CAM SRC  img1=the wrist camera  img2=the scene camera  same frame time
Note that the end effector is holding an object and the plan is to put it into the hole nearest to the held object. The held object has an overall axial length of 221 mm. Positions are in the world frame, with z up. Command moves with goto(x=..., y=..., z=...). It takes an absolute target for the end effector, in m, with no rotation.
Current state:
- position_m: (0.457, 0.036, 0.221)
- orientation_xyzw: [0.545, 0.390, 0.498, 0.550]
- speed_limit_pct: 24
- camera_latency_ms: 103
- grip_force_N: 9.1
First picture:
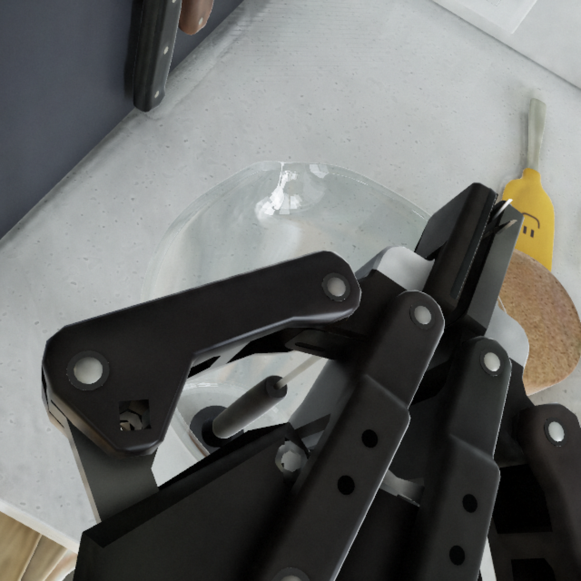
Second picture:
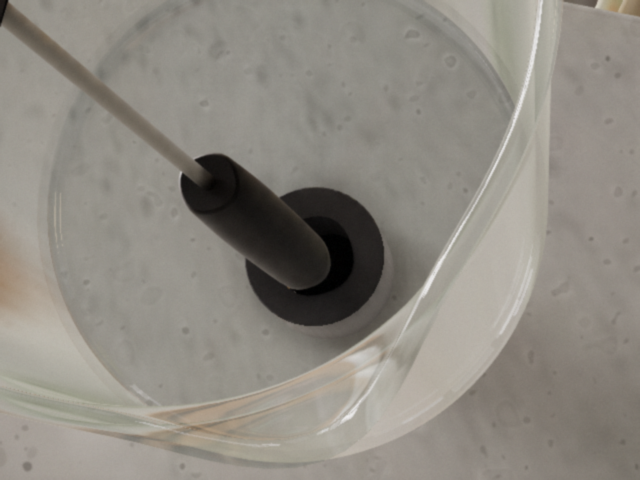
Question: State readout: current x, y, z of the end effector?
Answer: (0.457, 0.036, 0.221)
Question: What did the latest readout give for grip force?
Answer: 9.1 N
